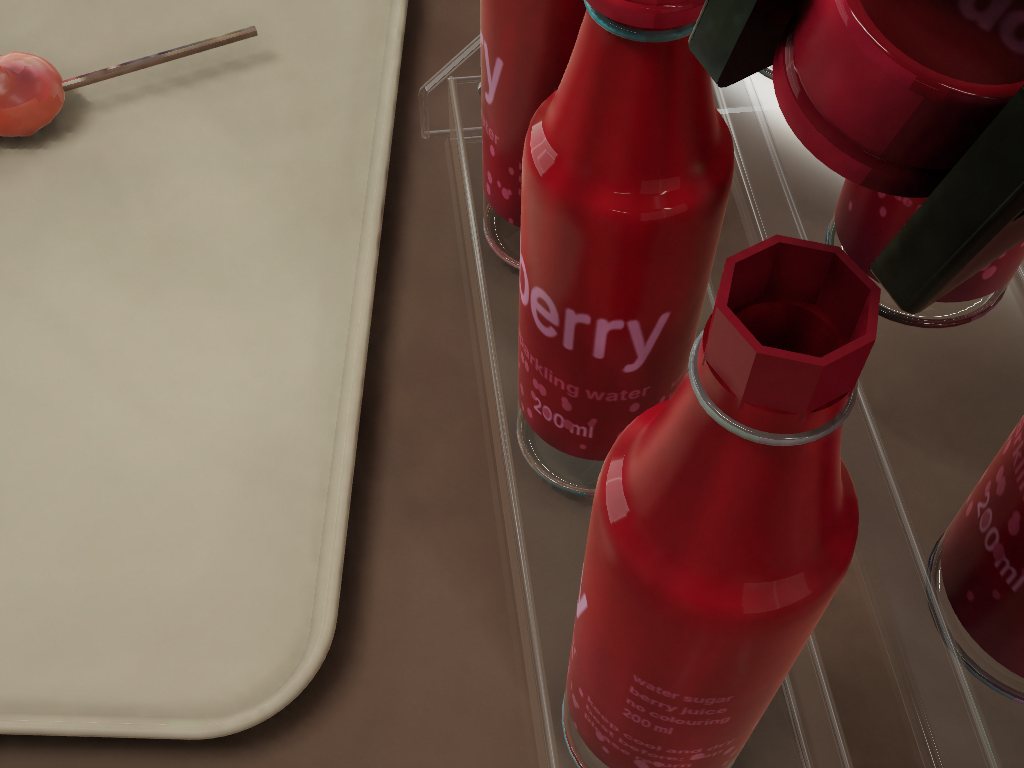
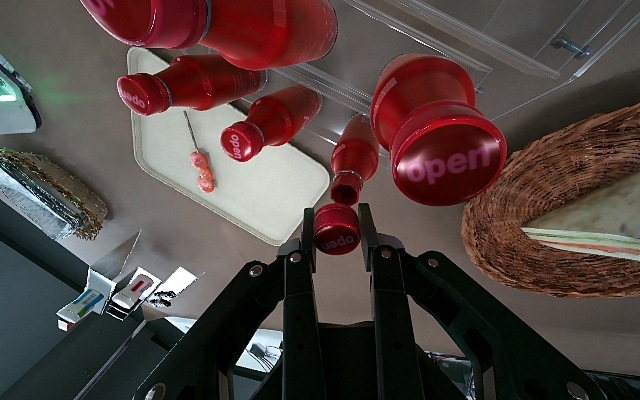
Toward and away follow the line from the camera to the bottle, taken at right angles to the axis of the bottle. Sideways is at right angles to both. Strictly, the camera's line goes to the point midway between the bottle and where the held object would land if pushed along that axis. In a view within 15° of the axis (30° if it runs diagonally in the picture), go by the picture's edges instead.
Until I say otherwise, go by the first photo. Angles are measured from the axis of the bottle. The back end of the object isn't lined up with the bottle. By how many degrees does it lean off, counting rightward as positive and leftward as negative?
+11°

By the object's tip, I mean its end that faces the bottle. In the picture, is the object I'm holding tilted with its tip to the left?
Yes

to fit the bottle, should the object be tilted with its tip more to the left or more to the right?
right

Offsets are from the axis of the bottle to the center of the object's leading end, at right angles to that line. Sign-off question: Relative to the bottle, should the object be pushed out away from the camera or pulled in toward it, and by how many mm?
In toward the camera, 3.4 mm

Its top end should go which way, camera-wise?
Away from the camera.

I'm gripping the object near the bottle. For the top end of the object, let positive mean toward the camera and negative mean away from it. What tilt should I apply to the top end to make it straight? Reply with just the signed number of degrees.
-7

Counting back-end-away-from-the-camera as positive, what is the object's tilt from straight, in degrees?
-7 degrees

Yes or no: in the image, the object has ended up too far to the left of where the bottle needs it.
No

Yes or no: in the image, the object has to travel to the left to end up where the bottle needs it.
Yes
